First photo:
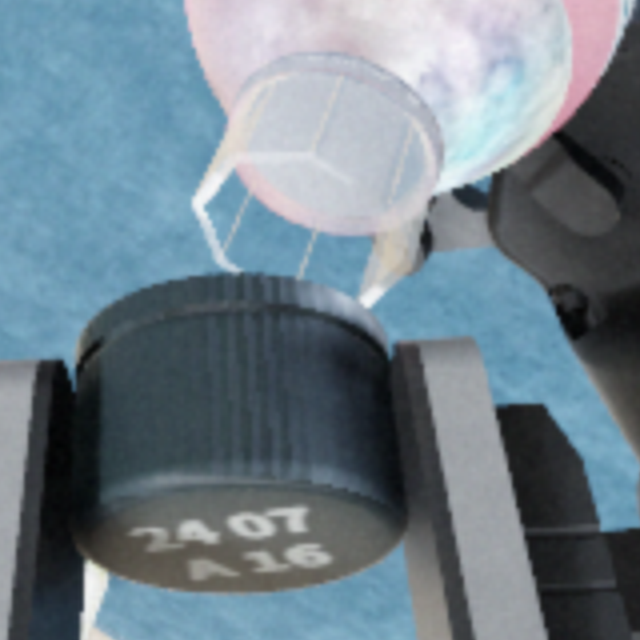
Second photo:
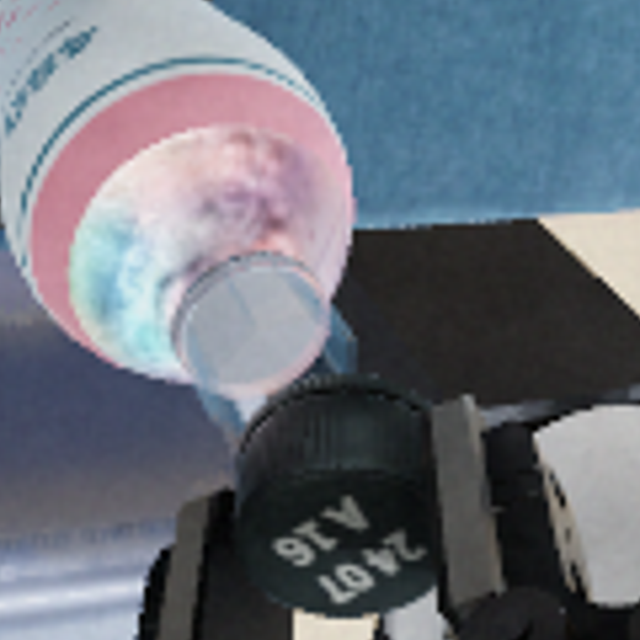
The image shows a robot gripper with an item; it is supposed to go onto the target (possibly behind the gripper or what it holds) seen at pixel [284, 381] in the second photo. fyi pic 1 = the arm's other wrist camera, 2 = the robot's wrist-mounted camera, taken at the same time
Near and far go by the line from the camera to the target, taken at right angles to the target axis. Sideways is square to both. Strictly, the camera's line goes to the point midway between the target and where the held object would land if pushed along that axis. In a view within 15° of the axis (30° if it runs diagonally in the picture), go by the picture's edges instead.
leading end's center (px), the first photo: [230, 354]
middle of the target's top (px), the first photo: [299, 234]
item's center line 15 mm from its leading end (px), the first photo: [237, 505]
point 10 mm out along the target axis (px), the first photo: [275, 299]
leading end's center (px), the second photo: [346, 458]
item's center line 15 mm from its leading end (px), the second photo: [346, 531]
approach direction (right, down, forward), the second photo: [-0.38, -0.45, 0.81]
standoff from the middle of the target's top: 19.4 mm
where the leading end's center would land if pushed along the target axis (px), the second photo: [298, 380]
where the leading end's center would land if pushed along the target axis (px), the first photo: [282, 222]
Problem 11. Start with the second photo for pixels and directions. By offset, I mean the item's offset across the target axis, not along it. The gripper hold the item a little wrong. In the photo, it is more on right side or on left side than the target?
Right side
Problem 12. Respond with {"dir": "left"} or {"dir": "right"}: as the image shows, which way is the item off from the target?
{"dir": "right"}
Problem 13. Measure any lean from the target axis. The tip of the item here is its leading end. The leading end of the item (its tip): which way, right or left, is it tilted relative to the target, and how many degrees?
Right, 20°
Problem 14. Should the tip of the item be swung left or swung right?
It should be swung left.
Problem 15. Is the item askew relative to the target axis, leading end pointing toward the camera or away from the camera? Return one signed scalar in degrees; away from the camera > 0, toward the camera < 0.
10
